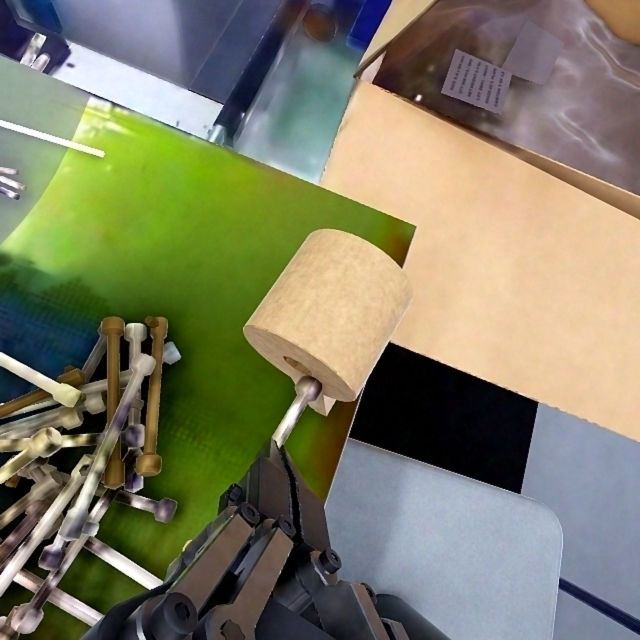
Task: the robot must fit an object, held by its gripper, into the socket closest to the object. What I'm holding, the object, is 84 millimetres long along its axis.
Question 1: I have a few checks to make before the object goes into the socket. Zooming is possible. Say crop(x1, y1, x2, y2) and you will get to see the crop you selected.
crop(240, 340, 380, 480)
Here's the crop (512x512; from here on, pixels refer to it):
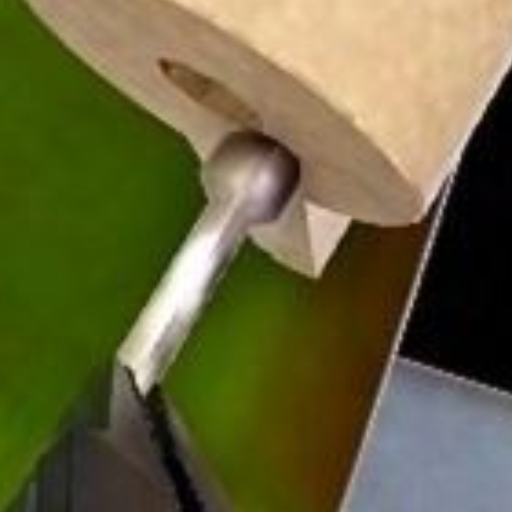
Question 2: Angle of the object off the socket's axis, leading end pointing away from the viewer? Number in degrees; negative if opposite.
+4
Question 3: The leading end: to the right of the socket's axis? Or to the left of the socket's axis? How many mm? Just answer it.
Right, 9.0 mm
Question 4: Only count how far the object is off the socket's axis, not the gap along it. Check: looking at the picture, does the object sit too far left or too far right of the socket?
Too far right
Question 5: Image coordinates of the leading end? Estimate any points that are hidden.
(269, 148)
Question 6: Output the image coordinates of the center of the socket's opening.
(211, 95)
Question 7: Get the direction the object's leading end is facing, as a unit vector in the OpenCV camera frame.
[0.49, -0.78, 0.40]
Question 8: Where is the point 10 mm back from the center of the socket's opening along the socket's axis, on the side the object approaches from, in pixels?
(164, 168)
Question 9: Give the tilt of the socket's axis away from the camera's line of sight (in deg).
77°
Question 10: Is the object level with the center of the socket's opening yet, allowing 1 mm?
Yes
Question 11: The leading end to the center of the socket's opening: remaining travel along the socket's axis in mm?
0.8 mm
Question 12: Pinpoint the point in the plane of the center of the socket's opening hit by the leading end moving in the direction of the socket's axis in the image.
(272, 142)
